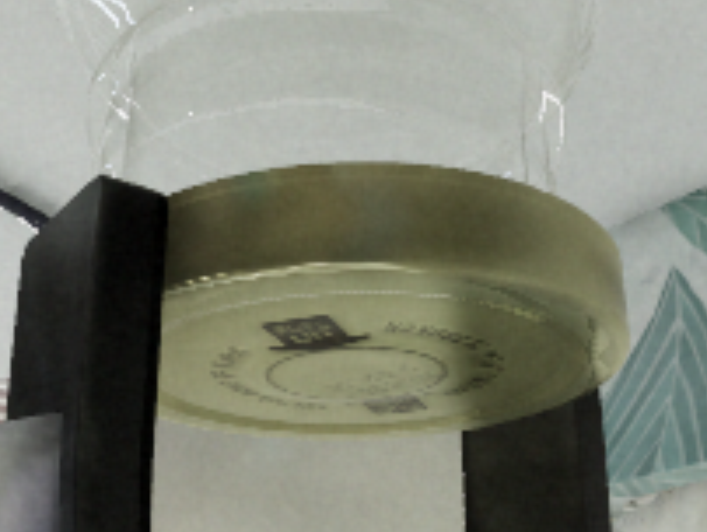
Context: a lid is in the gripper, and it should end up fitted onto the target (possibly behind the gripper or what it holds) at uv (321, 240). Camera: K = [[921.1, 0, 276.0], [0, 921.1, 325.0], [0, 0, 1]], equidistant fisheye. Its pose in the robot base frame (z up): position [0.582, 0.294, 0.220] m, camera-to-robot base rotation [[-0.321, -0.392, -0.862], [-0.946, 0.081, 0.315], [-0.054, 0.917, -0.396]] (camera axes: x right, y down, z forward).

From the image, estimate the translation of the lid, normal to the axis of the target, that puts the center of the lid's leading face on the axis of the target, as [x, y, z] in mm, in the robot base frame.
[1.2, 3.8, 0.0]

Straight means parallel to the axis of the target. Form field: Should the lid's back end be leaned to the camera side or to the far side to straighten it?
The back end should be leaned 3° to the camera side.

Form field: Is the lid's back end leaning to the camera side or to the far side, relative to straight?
The back end leans 3° to the far side.

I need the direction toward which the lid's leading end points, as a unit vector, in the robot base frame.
[0.07, 0.03, -1.00]

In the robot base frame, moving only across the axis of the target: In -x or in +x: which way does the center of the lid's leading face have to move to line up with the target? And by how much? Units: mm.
1.2 mm +x

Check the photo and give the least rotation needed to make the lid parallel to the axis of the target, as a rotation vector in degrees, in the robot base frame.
[-1, 4, 0]

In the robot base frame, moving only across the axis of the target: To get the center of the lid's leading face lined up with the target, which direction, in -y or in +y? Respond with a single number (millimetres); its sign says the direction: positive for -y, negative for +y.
-3.8
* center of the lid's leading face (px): (351, 295)
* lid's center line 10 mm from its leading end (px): (353, 373)
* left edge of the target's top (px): (93, 236)
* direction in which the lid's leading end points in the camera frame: [0.01, -0.94, 0.34]
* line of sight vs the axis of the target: 61°
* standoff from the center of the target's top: 7.5 mm
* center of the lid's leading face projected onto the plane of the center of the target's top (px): (352, 242)
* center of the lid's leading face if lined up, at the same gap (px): (319, 294)
